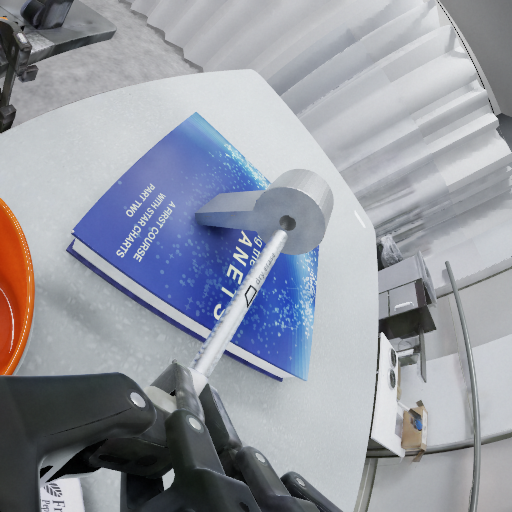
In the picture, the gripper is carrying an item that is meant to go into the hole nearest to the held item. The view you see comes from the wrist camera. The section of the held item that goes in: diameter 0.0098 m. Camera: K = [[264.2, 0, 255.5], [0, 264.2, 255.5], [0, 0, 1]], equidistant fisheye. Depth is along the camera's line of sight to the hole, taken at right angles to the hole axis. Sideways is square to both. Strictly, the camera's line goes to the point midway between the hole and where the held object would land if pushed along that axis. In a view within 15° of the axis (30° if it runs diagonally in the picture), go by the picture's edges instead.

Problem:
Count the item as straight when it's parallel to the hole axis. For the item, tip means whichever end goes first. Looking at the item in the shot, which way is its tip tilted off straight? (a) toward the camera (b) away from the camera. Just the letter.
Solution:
a
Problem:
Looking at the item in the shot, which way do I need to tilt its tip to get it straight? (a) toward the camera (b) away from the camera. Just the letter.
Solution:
b
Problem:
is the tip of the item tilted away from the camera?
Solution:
no
